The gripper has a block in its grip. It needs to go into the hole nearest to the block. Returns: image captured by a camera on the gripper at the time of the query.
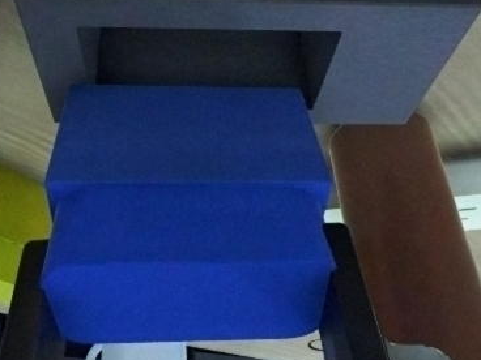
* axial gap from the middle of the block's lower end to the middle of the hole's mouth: 5.5 mm
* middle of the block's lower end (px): (185, 131)
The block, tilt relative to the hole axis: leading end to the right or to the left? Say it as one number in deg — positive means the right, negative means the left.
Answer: -1
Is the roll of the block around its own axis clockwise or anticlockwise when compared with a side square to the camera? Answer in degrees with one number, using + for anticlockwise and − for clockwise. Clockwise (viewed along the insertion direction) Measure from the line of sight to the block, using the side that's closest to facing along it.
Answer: -4
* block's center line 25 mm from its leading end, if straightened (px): (187, 209)
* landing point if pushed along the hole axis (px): (185, 116)
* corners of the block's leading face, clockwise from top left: (68, 84), (301, 88), (283, 171), (80, 171)
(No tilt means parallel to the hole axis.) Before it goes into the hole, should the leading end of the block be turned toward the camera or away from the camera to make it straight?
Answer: toward
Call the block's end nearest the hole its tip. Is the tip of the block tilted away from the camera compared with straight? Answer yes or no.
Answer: yes
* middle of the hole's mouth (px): (207, 73)
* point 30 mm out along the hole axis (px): (212, 171)
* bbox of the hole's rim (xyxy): [75, 26, 342, 110]
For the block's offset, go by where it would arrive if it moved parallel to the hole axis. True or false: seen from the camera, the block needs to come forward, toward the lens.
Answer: True
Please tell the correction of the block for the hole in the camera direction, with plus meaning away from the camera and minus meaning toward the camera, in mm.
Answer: -18.9 mm
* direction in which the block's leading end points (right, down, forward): [-0.06, -0.65, 0.76]
